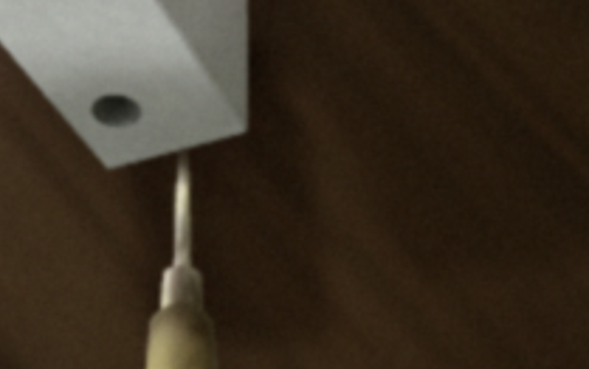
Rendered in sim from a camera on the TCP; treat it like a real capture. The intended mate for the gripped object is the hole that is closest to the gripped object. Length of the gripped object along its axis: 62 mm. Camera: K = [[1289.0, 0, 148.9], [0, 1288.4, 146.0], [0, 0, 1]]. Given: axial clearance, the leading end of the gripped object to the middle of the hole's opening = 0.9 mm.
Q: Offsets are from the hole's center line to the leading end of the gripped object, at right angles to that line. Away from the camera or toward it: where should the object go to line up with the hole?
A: Toward it
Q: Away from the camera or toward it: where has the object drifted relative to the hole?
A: Away from it
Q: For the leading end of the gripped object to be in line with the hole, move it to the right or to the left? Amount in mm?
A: 7.7 mm left
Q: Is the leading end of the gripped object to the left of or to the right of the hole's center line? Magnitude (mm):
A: 7.7 mm right
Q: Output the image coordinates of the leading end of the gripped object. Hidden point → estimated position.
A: [183, 147]
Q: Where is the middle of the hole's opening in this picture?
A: [116, 111]
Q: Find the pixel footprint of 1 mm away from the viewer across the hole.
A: 5.8
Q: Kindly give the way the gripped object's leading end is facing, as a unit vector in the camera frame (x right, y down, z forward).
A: [0.02, -0.81, 0.59]
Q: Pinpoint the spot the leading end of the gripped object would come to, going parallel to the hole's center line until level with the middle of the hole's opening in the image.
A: [183, 140]
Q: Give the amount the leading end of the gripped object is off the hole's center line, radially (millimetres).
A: 8.9
